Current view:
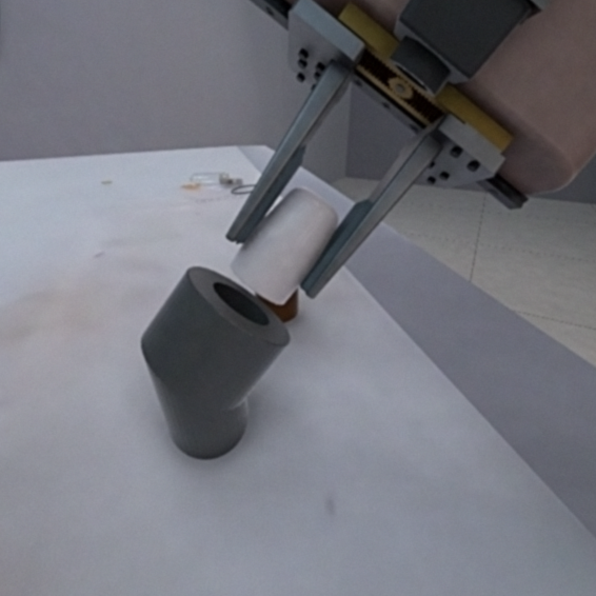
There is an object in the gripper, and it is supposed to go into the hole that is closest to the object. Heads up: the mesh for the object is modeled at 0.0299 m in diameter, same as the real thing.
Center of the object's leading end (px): (257, 283)
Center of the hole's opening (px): (241, 303)
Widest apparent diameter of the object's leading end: 68 px
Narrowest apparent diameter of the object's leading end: 15 px
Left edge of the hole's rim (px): (214, 282)
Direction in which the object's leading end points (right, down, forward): [-0.61, 0.77, 0.20]
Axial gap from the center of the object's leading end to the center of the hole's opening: 12 mm
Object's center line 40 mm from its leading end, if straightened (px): (313, 207)
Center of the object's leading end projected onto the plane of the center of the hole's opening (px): (241, 304)
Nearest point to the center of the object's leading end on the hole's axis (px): (257, 282)
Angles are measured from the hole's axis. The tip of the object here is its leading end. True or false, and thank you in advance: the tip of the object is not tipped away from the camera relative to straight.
False
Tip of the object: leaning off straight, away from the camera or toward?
Away
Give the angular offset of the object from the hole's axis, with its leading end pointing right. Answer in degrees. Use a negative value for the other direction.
-1
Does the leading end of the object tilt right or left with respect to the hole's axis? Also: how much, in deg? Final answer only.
Left, 1 deg
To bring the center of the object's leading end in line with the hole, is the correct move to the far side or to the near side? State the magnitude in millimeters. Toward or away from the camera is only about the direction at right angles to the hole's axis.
Far side, 2 mm
